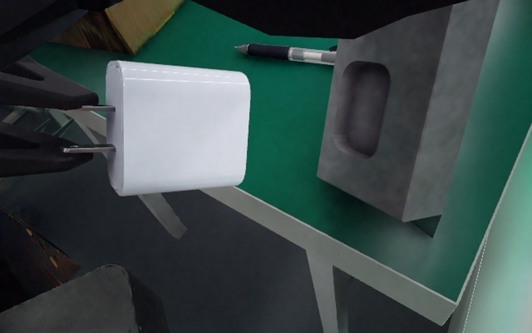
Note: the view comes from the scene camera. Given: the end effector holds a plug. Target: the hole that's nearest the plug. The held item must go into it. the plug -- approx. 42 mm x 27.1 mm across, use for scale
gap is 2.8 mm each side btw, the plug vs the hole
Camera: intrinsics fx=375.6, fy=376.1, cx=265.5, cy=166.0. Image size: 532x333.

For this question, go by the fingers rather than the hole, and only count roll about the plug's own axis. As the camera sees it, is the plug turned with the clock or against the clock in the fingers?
against
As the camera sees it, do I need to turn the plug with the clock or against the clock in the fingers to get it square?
with
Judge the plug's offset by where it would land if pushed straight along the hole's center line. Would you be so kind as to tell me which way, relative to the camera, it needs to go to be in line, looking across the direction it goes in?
Away from the camera
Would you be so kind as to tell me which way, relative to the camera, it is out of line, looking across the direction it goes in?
Toward the camera
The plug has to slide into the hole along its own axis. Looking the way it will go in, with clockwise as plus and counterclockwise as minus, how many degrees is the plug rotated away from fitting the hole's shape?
-5°
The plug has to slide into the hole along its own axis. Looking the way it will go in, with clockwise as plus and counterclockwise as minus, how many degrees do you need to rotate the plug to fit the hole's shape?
+5°
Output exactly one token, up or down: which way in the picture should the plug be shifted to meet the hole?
up
